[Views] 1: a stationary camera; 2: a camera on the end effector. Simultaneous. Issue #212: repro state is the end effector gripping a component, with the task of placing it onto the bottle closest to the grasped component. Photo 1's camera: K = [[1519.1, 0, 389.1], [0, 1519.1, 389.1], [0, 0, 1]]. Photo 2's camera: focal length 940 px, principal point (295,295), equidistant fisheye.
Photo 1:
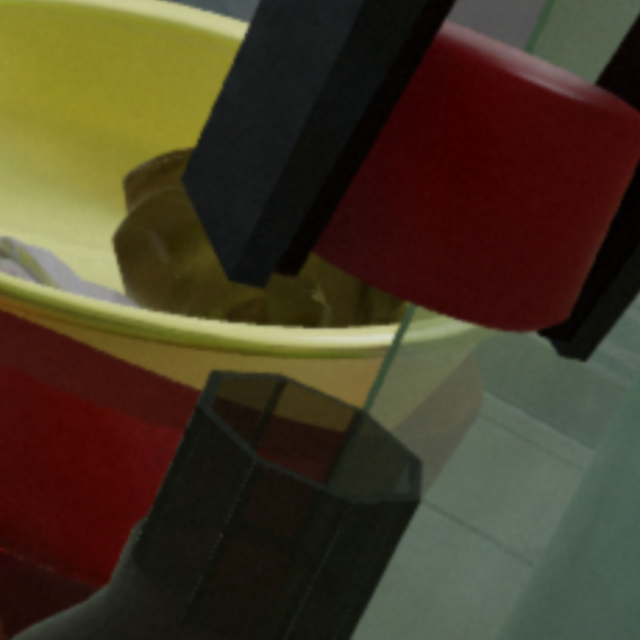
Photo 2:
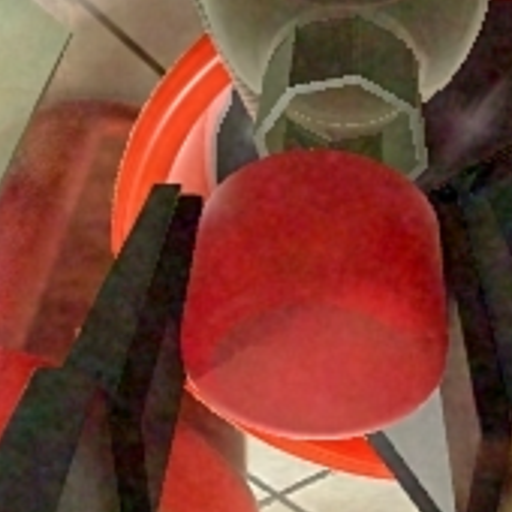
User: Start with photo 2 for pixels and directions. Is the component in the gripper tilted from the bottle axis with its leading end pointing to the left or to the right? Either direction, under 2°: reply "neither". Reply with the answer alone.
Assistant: neither
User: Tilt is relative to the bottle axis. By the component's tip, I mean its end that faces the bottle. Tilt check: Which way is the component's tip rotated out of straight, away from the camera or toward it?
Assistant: The tip is rotated 5.0° toward the camera.
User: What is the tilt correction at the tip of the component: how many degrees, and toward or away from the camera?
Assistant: 5.0° away from the camera
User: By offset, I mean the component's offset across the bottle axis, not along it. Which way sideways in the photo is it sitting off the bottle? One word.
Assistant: left
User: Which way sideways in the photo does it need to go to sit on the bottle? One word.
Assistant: right
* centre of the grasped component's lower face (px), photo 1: (414,270)
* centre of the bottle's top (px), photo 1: (315,433)
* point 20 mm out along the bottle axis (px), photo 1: (396,262)
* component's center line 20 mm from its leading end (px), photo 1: (493,80)
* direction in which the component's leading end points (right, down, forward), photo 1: [-0.37, 0.88, 0.28]
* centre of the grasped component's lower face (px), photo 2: (319,234)
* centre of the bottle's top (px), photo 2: (341,150)
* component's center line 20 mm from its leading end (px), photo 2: (314,352)
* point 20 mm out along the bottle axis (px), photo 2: (339,235)
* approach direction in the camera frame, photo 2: [0.05, -0.67, 0.74]
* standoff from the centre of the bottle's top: 19 mm
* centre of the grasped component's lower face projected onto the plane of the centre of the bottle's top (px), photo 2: (322,152)
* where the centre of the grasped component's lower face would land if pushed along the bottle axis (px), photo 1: (335,434)
